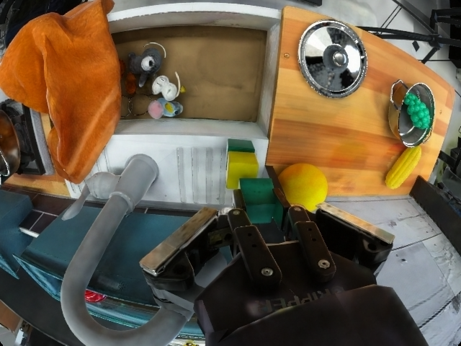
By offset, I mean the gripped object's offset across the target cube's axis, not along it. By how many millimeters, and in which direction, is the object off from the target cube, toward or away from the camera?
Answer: 7 mm away from the camera
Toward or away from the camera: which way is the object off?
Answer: Away from the camera
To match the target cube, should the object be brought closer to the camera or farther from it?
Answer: Closer
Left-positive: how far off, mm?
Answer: -8 mm
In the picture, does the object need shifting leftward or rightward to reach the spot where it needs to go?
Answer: It needs shifting leftward.
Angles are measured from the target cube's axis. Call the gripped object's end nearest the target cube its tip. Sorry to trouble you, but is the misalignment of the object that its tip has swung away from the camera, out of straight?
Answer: No
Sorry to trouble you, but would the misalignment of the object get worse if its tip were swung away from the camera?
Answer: No
